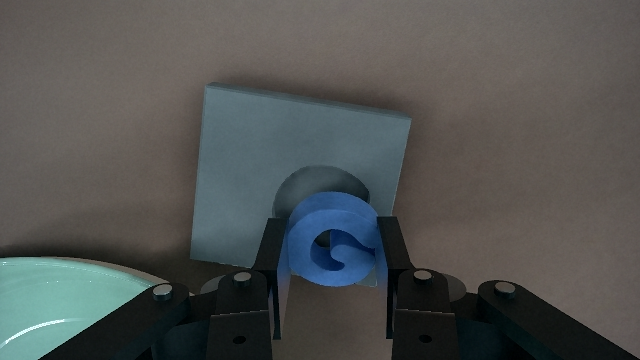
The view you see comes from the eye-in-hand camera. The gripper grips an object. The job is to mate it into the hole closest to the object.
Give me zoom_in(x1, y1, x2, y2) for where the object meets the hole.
zoom_in(250, 90, 440, 280)
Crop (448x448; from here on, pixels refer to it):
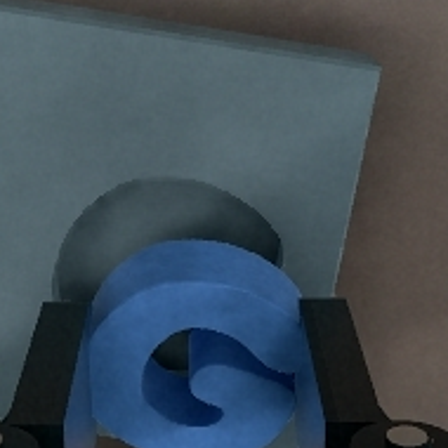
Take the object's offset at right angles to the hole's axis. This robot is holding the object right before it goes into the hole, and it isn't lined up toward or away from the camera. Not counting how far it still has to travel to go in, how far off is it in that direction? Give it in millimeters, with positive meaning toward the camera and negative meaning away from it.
-4.2 mm
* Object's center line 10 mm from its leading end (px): (195, 365)
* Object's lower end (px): (194, 326)
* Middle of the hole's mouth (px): (168, 282)
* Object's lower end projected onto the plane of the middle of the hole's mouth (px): (194, 309)
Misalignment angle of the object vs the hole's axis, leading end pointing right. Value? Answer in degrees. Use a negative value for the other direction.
-1.0
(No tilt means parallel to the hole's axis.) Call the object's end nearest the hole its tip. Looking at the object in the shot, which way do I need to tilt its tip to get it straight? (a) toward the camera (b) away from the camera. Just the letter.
b
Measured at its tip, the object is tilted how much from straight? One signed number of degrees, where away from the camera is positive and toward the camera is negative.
-11.7°
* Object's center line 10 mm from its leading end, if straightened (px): (194, 353)
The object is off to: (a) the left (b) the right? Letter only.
b
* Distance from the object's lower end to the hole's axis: 6.0 mm
